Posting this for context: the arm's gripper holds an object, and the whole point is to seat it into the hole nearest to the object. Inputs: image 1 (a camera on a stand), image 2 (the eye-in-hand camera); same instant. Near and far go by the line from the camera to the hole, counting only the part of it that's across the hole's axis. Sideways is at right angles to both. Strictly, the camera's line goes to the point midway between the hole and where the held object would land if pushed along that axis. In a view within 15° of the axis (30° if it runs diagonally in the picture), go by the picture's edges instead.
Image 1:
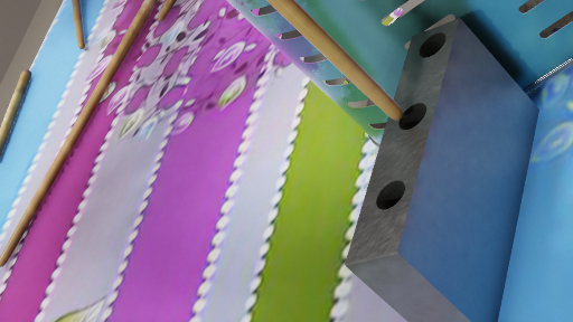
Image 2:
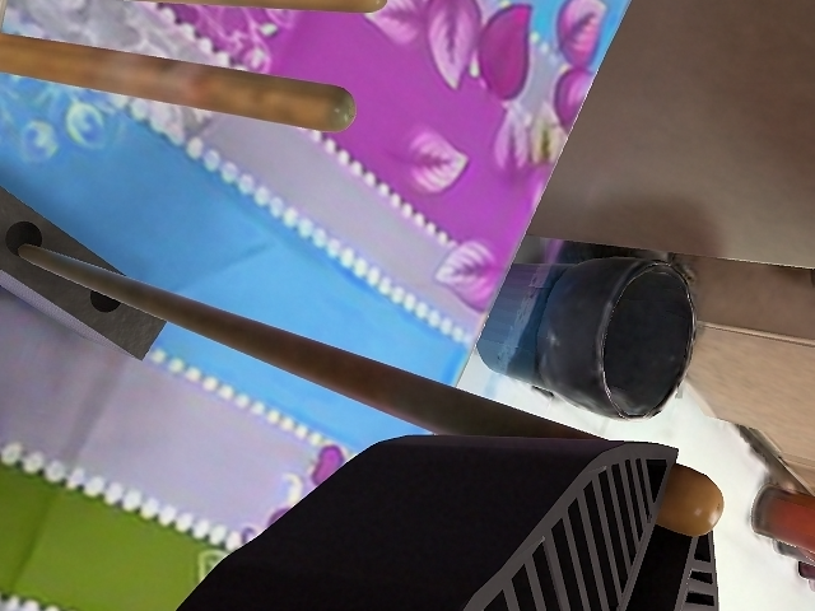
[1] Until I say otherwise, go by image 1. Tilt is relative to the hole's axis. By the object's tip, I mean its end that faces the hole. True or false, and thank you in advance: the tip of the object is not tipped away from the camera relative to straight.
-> True
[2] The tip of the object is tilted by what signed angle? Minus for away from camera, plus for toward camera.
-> +3°
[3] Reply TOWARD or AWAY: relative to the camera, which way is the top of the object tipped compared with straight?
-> AWAY
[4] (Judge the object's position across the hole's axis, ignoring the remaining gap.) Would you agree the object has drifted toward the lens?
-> No
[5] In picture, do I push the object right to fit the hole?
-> Yes
